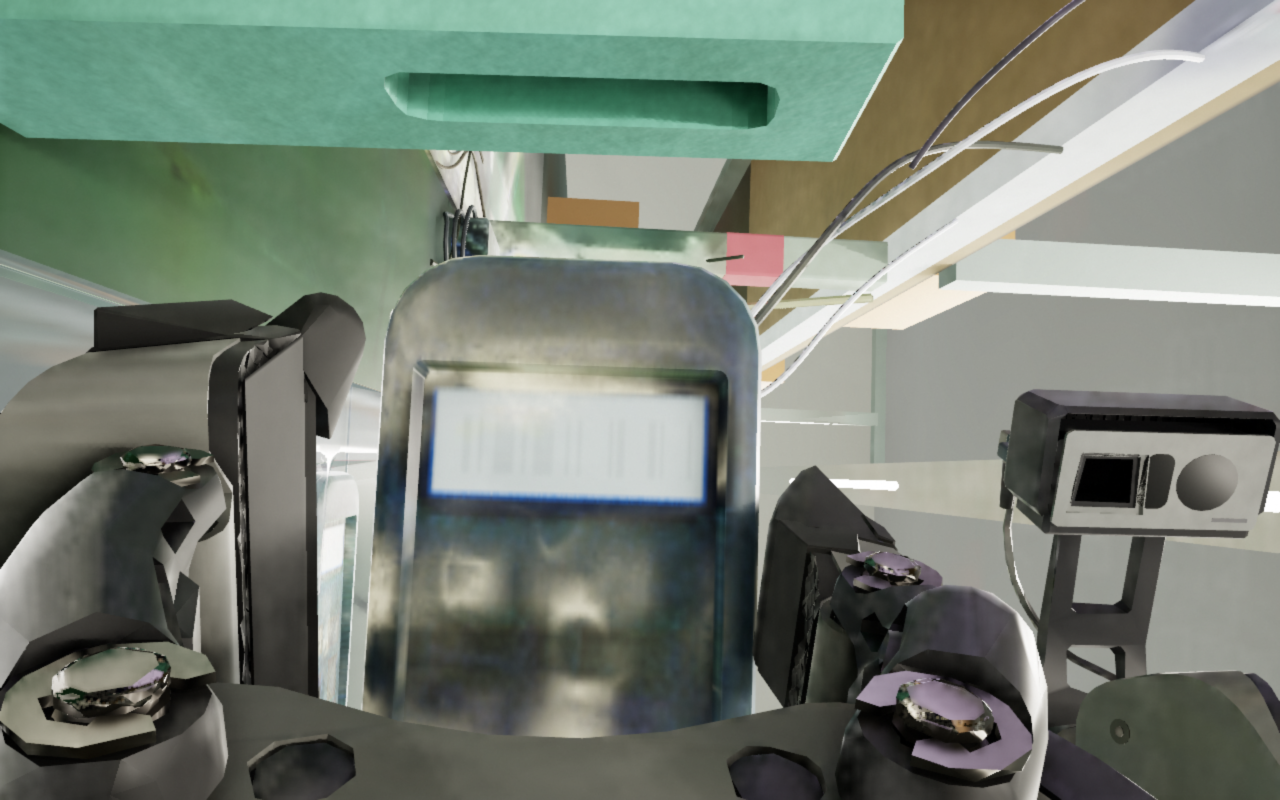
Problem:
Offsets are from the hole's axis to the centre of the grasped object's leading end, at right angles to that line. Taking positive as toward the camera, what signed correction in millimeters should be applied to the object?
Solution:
+3.7 mm
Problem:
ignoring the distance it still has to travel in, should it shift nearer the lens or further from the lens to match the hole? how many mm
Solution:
nearer the lens, 3.7 mm
